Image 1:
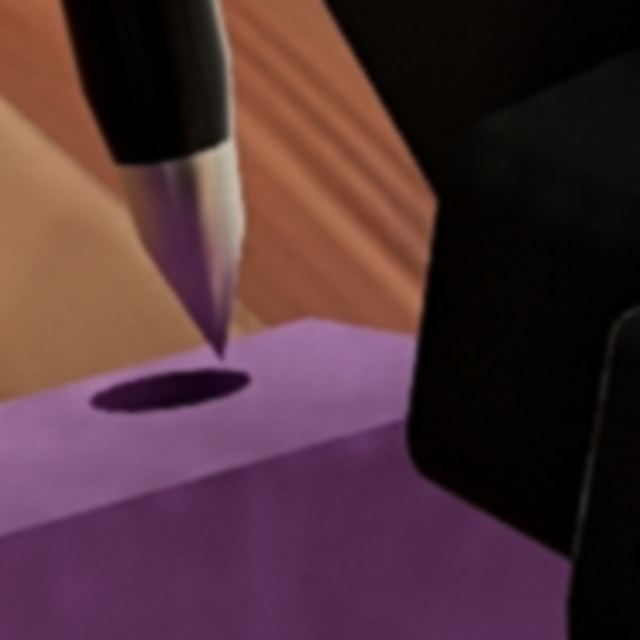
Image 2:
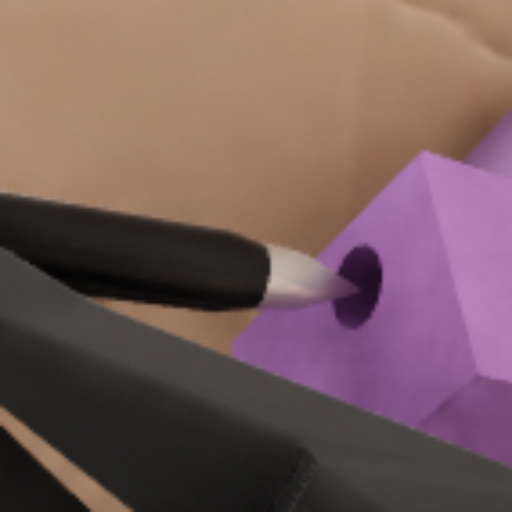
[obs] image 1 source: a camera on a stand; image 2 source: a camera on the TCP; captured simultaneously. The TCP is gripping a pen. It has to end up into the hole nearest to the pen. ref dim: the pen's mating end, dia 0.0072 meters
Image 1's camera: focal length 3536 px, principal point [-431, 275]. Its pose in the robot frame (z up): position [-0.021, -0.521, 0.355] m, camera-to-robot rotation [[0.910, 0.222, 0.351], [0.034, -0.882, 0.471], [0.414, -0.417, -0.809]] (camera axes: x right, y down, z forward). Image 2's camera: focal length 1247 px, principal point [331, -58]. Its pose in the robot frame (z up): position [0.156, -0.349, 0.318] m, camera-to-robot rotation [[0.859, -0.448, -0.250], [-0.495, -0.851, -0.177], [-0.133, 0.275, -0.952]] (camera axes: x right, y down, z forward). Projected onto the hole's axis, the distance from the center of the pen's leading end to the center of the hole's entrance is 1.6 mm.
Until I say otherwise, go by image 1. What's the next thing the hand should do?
Tilt the pen's tail end 4° to the right and 4° further from the camera, pivoting on its leading end. Move the pen 0.37 cm to the left. Then push it straight in.
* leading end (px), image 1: [222, 362]
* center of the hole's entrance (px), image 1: [170, 390]
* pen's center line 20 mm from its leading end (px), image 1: [154, 73]
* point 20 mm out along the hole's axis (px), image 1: [122, 96]
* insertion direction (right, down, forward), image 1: [0.18, 0.97, 0.16]
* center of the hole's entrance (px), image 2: [356, 286]
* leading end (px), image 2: [362, 290]
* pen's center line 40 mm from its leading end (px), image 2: [53, 246]
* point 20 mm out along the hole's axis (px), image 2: [222, 253]
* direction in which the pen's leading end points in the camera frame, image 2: [0.87, 0.25, 0.44]
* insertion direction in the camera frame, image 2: [0.82, 0.33, 0.46]
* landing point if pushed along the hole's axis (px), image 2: [372, 293]
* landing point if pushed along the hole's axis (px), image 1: [226, 385]

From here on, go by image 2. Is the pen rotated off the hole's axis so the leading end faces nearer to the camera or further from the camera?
nearer
